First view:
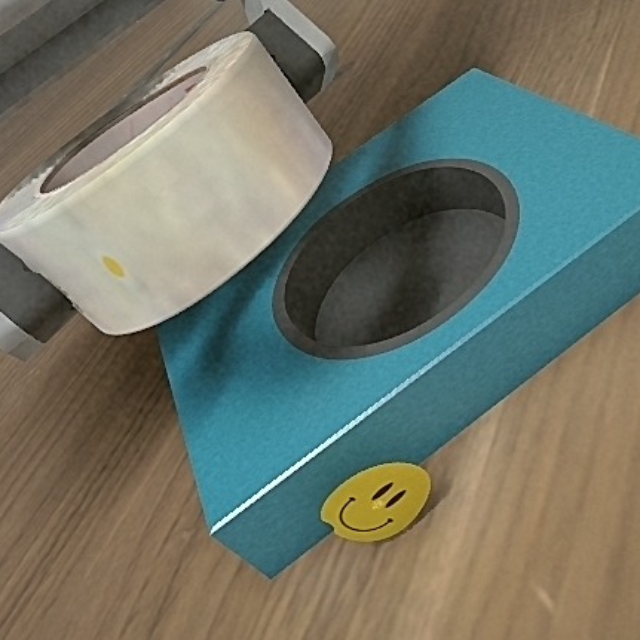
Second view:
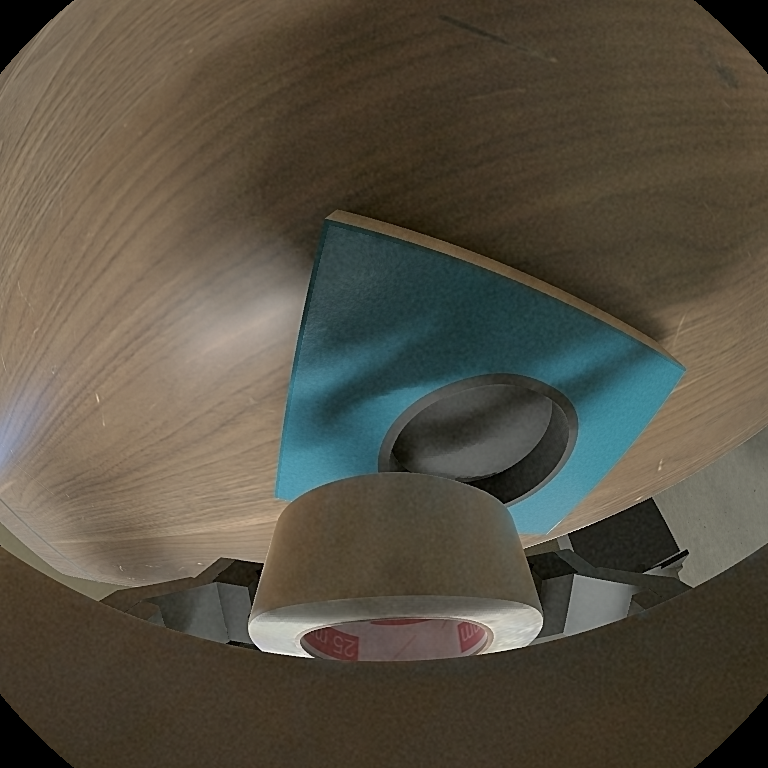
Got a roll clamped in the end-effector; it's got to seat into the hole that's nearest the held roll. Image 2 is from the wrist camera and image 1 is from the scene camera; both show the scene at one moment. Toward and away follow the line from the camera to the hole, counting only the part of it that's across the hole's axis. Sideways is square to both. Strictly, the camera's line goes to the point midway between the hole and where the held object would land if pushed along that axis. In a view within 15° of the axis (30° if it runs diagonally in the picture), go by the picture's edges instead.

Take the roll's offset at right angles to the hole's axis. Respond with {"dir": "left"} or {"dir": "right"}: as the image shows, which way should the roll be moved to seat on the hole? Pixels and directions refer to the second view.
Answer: {"dir": "right"}
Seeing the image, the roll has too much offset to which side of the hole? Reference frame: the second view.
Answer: The left
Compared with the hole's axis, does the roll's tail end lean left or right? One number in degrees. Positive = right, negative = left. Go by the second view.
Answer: 1
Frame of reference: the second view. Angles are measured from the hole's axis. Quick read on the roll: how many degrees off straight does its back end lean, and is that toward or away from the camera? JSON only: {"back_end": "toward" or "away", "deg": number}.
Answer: {"back_end": "toward", "deg": 7}
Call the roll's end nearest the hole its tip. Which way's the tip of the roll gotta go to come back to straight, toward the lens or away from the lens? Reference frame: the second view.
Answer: Toward
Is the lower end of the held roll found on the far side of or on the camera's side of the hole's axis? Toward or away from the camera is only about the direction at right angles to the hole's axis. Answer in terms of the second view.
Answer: camera's side
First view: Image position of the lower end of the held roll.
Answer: (215, 224)
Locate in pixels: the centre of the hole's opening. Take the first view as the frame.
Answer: (392, 247)
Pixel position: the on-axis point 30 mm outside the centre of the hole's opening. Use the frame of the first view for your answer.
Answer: (340, 164)
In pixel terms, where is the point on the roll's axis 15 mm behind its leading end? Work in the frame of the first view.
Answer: (170, 174)
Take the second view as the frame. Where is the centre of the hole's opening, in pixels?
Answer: (482, 461)
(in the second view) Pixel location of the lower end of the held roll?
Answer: (394, 558)
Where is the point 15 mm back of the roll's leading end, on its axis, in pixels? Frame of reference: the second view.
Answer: (395, 605)
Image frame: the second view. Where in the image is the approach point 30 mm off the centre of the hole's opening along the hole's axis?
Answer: (501, 530)
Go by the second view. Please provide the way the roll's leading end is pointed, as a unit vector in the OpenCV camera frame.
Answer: [0.00, -0.46, 0.89]
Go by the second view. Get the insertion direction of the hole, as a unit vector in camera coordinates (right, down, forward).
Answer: [-0.01, -0.57, 0.82]
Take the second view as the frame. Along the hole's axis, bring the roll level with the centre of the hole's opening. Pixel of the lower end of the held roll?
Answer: (391, 458)
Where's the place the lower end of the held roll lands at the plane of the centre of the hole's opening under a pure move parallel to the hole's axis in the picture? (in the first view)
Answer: (302, 330)
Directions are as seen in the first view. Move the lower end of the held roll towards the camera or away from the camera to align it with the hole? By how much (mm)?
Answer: 7.4 mm away
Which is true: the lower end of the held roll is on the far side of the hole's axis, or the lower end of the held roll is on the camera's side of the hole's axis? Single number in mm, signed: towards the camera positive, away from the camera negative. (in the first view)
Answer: 7.4
